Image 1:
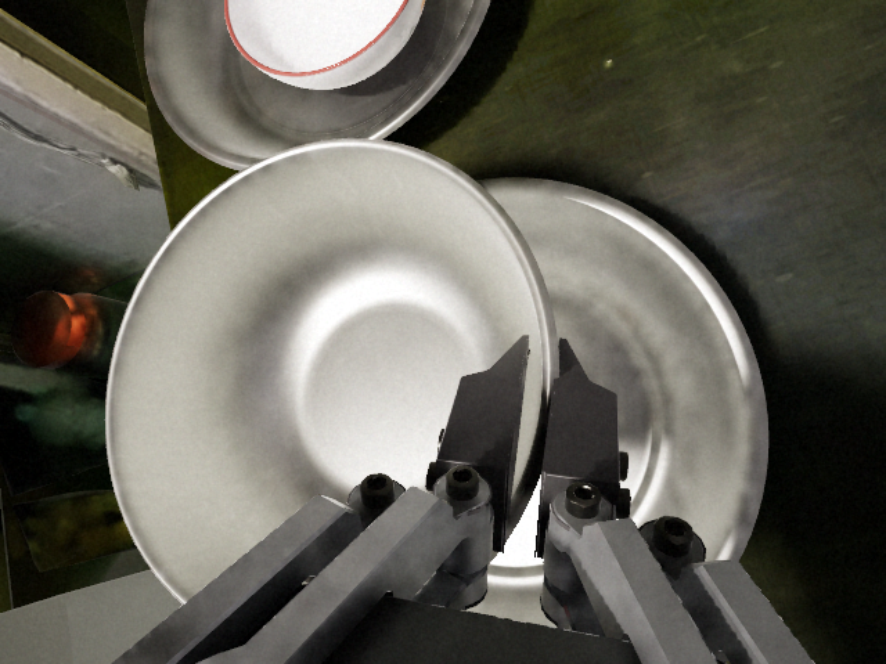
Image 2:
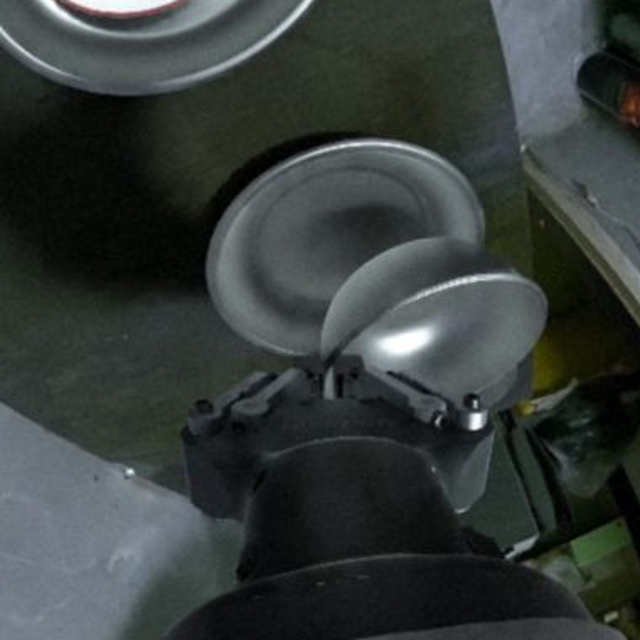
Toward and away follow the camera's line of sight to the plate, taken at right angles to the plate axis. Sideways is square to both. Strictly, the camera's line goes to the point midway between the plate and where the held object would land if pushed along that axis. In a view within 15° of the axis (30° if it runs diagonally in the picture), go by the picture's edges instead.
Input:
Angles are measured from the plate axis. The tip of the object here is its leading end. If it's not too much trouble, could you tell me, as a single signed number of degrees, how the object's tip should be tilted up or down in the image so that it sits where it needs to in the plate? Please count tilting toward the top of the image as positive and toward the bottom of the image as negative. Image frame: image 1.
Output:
+3°

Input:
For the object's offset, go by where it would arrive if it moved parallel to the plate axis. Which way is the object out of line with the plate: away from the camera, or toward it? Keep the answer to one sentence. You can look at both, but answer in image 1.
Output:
It is out of line away from the camera.

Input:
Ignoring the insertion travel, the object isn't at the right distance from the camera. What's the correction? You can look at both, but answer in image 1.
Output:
Bring it closer to the camera.

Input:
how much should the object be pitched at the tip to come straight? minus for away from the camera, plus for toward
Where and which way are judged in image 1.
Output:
-2°

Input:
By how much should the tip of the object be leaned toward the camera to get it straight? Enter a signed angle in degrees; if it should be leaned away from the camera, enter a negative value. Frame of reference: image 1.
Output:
-2°

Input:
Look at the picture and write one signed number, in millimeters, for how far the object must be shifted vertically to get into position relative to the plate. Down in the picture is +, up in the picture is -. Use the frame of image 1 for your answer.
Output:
+3.8 mm
